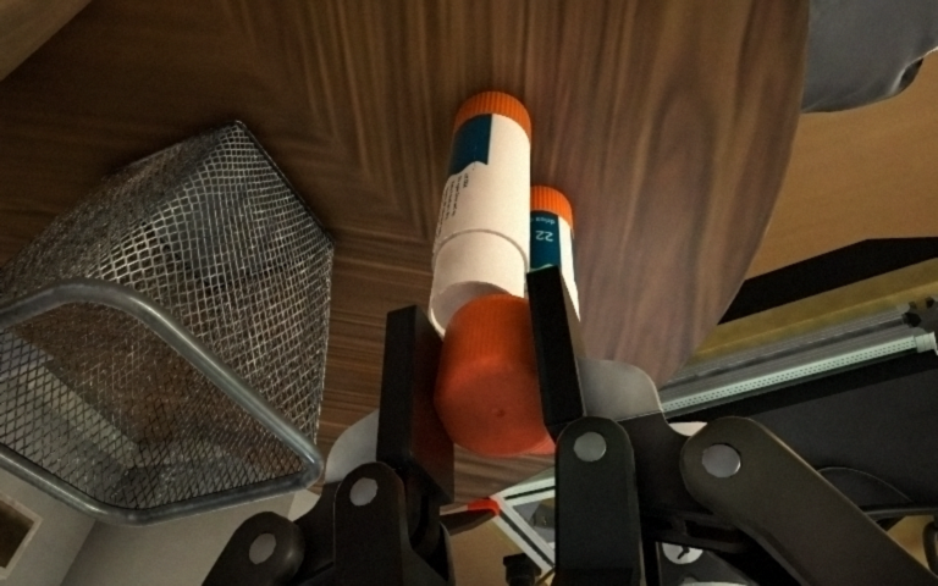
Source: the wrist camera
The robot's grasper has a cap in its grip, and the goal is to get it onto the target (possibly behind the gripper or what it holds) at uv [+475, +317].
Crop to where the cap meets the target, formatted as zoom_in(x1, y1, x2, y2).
zoom_in(420, 270, 660, 510)
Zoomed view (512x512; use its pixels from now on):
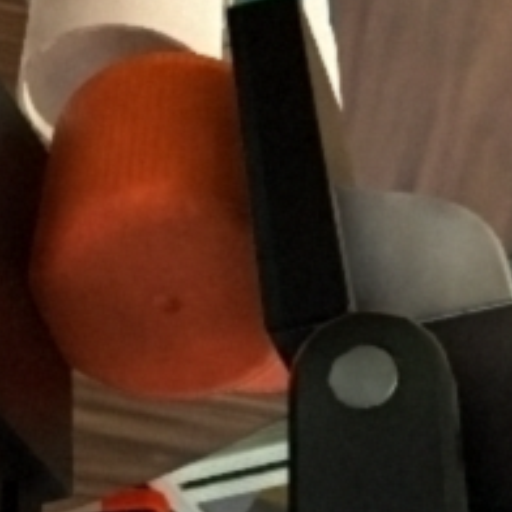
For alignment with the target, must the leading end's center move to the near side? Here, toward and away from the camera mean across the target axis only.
No
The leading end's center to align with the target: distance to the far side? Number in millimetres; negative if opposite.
+2.0
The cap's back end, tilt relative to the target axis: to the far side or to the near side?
Near side
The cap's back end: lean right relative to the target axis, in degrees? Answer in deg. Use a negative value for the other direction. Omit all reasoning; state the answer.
-1
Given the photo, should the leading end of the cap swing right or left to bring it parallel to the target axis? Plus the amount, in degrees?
1° left
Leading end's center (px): (175, 156)
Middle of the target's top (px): (118, 100)
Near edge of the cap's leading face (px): (184, 50)
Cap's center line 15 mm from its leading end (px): (170, 242)
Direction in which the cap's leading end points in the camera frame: [0.08, -0.52, 0.85]
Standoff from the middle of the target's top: 10.2 mm
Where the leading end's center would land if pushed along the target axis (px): (178, 92)
